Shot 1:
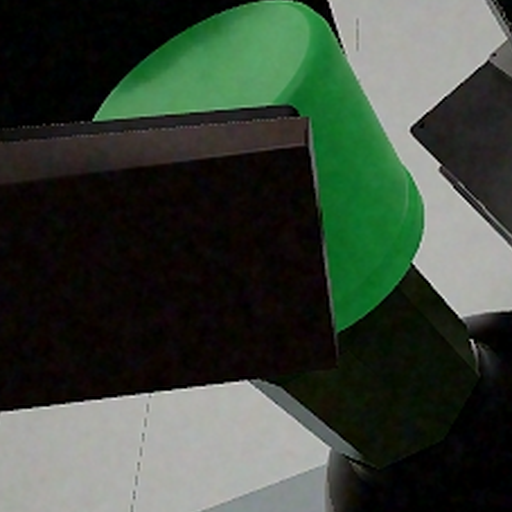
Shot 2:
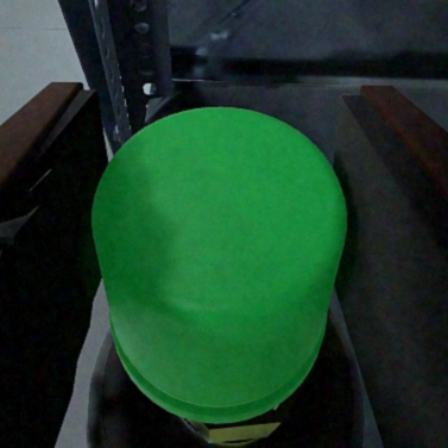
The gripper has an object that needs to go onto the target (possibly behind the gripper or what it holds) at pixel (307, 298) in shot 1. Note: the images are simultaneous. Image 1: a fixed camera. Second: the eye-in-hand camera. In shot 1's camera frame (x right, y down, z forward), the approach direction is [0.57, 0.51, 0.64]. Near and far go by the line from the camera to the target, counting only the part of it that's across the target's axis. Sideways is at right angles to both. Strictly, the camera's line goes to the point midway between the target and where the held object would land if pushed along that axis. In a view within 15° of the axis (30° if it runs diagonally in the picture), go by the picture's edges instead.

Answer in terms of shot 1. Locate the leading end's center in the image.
(306, 254)
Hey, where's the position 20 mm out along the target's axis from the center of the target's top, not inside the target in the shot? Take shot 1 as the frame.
(199, 192)
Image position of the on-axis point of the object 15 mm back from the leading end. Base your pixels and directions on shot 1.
(245, 160)
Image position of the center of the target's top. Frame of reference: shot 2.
(236, 326)
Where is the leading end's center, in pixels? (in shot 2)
(218, 298)
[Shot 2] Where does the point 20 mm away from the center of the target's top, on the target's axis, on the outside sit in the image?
(243, 280)
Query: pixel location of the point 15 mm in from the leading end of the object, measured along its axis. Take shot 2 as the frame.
(219, 239)
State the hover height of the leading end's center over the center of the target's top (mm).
4.1
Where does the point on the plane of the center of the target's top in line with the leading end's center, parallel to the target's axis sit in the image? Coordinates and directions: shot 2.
(217, 306)
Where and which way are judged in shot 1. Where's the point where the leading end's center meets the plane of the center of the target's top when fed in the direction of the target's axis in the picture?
(325, 273)
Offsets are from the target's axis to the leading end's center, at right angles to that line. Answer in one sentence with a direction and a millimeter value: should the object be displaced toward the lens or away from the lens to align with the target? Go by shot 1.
It should be displaced 1.0 mm toward the lens.
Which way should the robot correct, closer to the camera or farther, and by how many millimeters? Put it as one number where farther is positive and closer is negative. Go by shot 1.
-1.0 mm
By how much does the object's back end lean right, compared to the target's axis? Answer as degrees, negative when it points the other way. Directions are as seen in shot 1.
9
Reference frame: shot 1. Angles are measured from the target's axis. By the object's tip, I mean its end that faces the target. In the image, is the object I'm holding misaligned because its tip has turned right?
No
